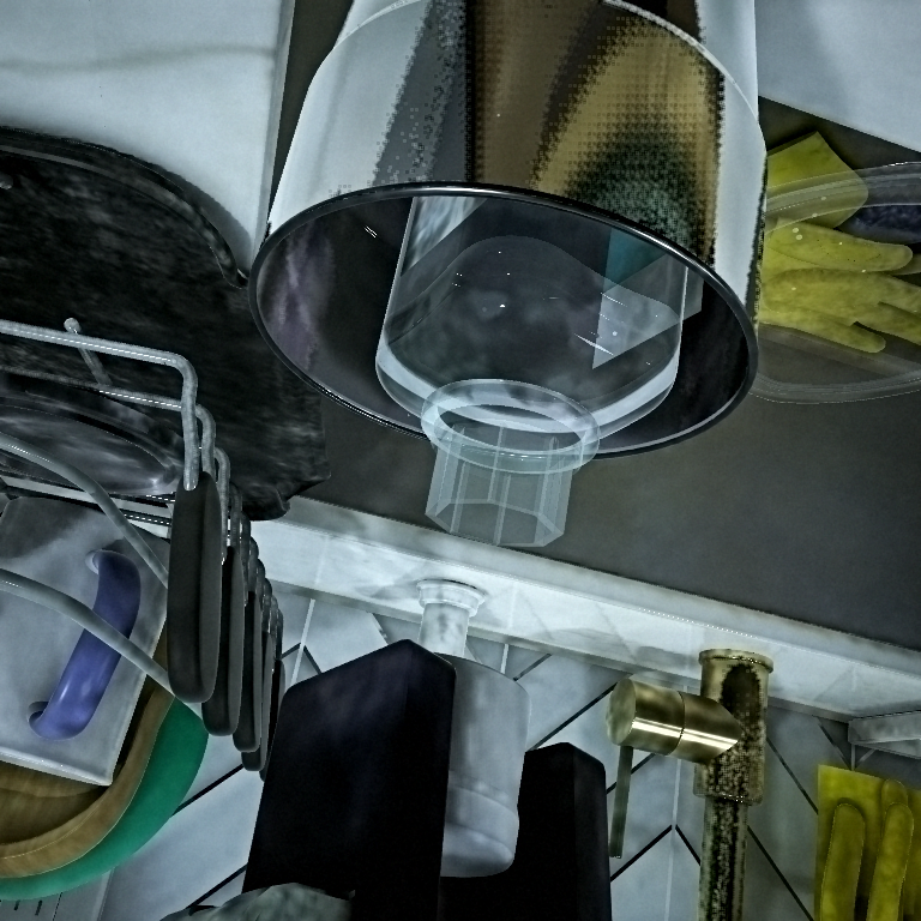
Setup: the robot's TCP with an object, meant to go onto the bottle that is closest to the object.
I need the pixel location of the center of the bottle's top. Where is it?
[493, 524]
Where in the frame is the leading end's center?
[437, 690]
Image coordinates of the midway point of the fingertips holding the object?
[450, 716]
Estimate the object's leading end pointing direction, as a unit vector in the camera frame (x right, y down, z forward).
[0.16, -0.81, 0.57]
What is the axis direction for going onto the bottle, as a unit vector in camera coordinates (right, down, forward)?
[0.17, -0.91, 0.38]
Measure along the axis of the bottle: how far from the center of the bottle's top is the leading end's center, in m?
0.0222 m
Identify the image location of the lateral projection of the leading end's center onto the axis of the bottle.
[464, 694]
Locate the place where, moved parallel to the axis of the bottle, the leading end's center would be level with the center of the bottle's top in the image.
[468, 520]
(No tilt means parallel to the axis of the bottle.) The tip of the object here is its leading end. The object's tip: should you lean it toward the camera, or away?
toward
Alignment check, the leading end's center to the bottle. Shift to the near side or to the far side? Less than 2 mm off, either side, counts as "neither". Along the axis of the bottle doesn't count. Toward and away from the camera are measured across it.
neither
